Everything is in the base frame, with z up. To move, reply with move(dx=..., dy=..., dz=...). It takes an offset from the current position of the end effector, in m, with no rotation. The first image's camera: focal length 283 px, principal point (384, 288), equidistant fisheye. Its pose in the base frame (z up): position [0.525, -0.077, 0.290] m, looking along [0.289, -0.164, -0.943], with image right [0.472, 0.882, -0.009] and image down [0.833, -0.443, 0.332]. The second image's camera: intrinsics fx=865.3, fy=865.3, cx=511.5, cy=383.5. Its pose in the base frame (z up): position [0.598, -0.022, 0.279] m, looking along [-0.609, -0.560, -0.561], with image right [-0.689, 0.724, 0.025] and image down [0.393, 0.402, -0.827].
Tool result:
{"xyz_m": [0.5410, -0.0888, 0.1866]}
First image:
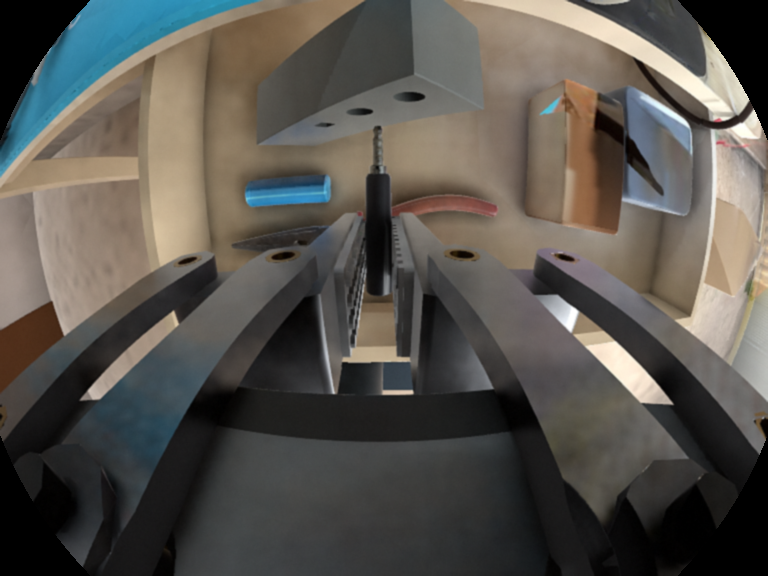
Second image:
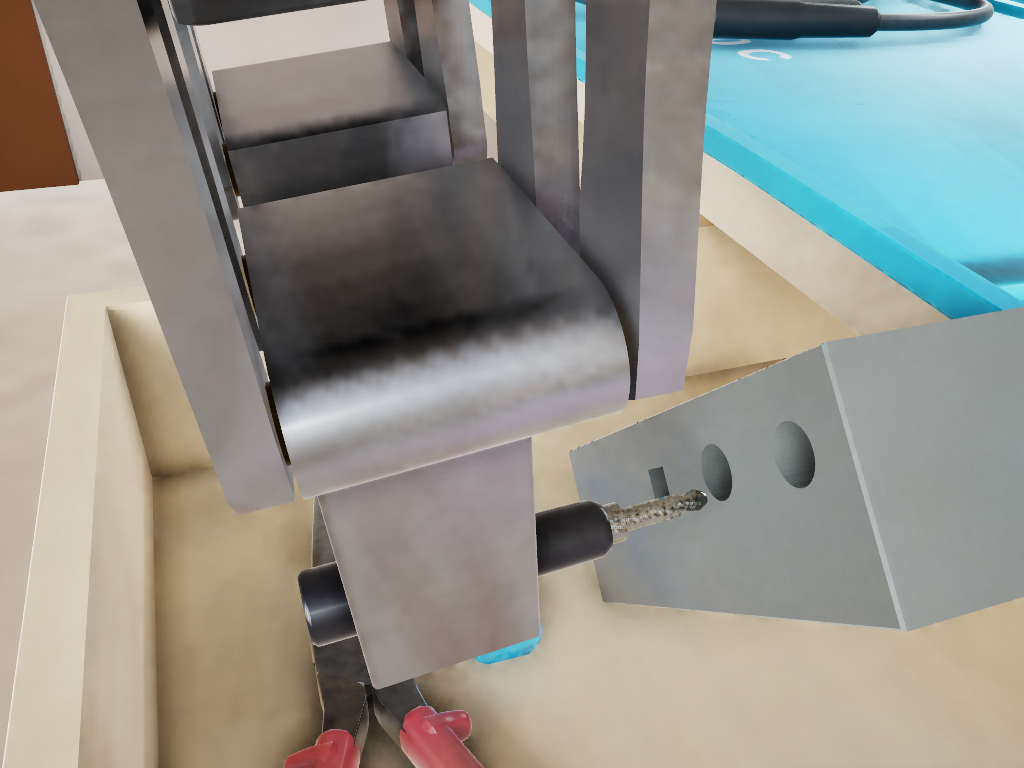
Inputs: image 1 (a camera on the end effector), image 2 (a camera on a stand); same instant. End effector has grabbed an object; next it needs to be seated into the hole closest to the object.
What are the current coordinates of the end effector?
[0.5410, -0.0888, 0.1866]
